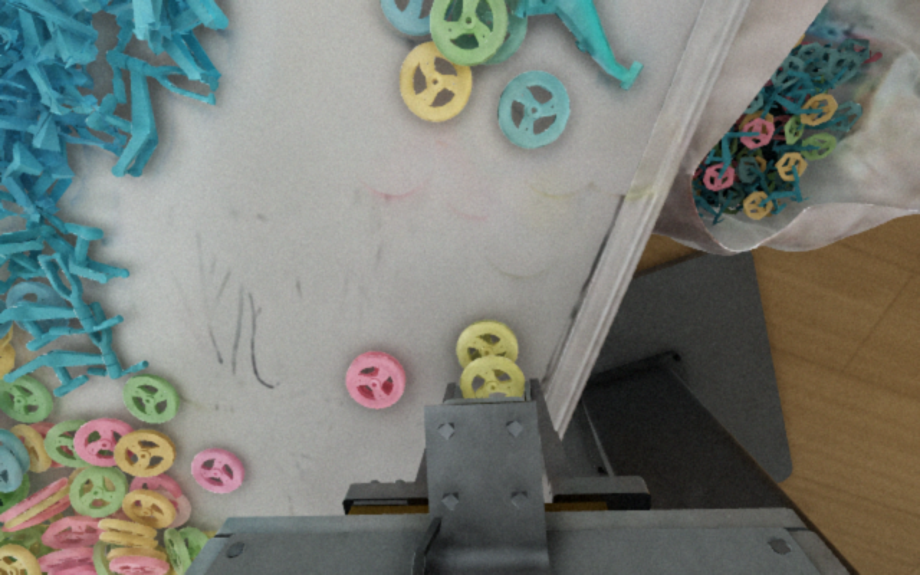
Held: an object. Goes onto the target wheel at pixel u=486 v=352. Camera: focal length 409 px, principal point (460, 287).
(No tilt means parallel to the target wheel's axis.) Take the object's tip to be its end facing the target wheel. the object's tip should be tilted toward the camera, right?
no

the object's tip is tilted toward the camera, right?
yes

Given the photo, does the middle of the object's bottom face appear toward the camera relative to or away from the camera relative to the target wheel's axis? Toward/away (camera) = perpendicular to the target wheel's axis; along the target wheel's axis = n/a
away

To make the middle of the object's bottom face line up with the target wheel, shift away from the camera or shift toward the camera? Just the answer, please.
toward

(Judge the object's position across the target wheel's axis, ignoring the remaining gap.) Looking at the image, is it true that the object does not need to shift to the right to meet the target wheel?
Yes
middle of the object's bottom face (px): (492, 381)
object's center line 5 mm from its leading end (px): (492, 387)
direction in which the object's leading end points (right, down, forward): [0.03, -0.39, 0.92]
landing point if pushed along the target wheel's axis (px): (491, 369)
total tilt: 5°
